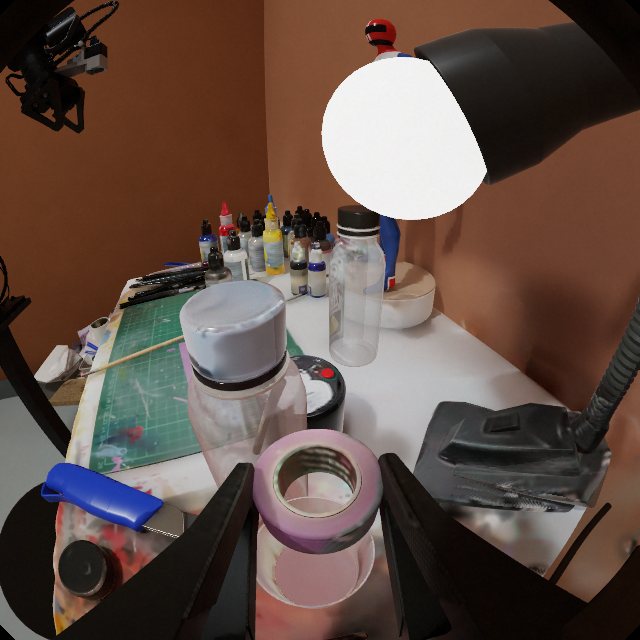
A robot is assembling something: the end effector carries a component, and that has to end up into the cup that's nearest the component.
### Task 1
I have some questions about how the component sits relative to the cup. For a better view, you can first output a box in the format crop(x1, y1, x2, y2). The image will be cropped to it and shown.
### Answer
crop(240, 380, 500, 640)
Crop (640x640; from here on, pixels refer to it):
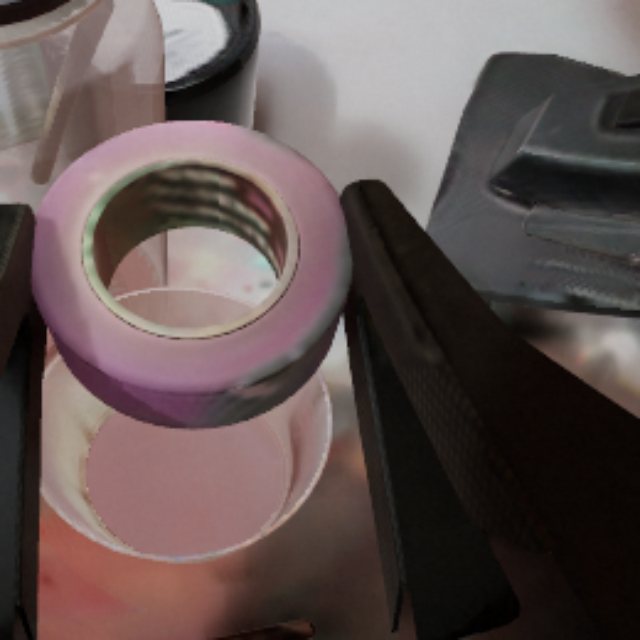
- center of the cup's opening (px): (174, 416)
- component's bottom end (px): (193, 297)
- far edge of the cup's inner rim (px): (163, 289)
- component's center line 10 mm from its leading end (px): (191, 266)
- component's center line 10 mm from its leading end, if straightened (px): (192, 267)
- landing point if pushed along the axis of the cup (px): (197, 366)
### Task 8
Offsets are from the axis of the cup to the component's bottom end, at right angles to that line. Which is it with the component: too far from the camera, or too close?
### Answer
Too far from the camera, 10 mm.
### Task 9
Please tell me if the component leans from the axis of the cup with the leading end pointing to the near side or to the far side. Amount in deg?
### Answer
1° to the near side
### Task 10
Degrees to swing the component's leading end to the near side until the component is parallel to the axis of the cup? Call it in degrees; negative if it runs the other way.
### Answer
-1
